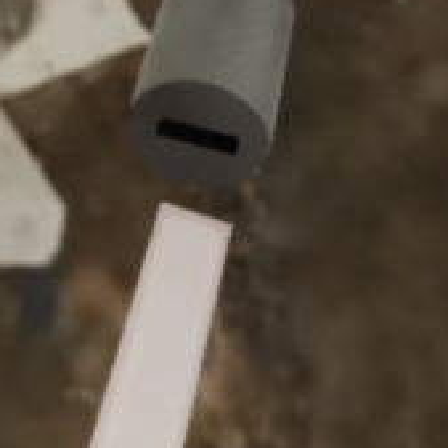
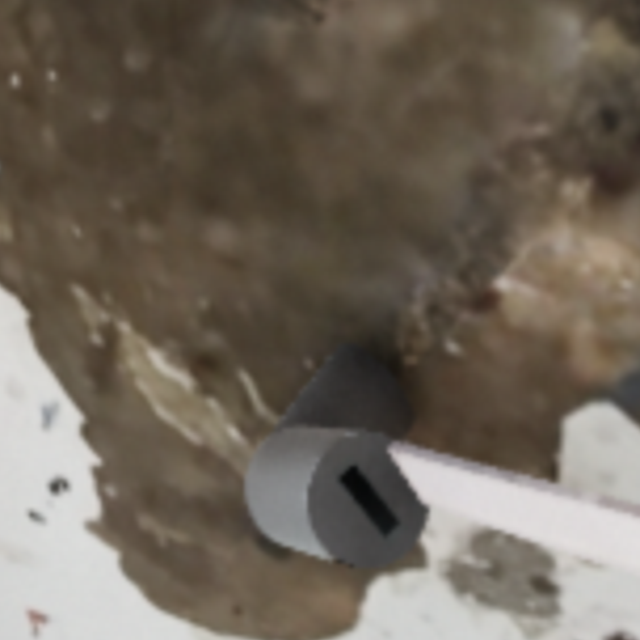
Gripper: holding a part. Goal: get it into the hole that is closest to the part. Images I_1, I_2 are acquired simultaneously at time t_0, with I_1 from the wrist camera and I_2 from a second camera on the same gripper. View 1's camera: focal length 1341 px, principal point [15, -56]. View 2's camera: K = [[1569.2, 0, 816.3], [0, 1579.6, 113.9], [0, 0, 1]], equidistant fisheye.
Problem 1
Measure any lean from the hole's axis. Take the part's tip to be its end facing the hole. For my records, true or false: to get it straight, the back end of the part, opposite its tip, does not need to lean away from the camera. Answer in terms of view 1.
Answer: False

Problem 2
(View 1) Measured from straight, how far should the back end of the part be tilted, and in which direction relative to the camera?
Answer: 4°, away from the camera

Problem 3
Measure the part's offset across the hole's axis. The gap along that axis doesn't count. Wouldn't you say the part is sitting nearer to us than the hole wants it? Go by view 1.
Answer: No

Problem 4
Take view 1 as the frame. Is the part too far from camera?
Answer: Yes

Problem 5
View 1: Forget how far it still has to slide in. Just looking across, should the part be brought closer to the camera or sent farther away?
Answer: closer

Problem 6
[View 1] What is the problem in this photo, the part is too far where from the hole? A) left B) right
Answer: B
